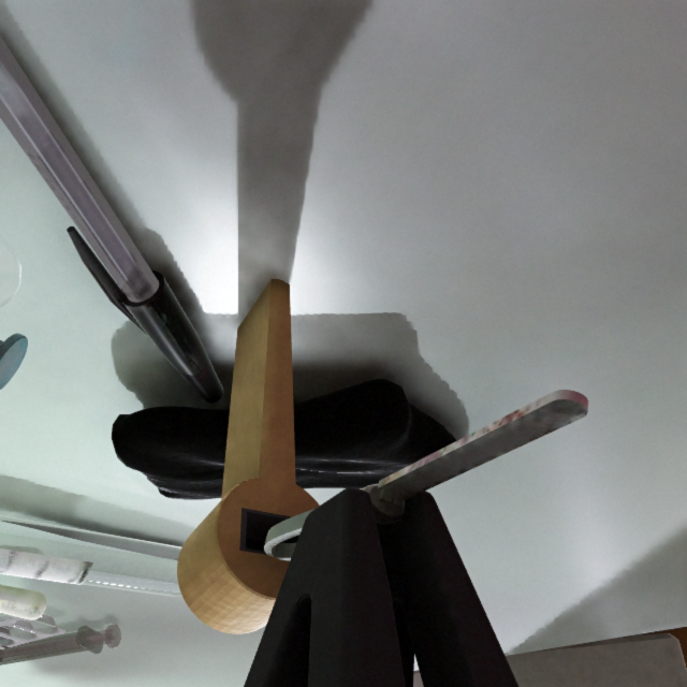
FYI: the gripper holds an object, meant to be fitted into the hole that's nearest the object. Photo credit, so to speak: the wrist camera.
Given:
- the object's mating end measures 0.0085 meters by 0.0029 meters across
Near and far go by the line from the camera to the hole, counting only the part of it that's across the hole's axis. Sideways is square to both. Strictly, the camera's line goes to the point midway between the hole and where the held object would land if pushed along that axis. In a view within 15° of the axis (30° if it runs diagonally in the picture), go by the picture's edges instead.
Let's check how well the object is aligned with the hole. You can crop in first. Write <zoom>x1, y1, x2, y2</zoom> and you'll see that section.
<zoom>170, 510, 320, 660</zoom>
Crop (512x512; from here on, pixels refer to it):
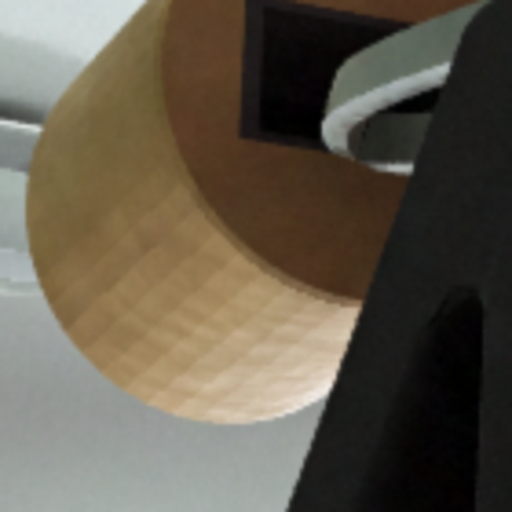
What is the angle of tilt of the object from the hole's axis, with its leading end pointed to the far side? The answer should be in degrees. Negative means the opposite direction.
8
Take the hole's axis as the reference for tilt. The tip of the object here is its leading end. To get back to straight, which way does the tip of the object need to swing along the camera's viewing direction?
Toward the camera
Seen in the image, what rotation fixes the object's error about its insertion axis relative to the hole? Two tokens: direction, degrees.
anticlockwise 12
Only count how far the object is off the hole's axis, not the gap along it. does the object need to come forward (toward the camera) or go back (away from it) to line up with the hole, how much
back, 6 mm
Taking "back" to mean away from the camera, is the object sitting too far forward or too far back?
too far forward
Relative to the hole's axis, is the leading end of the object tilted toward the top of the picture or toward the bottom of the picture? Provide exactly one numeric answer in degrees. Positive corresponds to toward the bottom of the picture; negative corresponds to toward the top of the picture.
-6
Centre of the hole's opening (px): [366, 85]
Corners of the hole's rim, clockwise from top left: [263, 6], [467, 44], [468, 164], [258, 130]
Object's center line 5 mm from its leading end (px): [399, 118]
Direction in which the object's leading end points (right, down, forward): [-0.45, 0.39, 0.80]
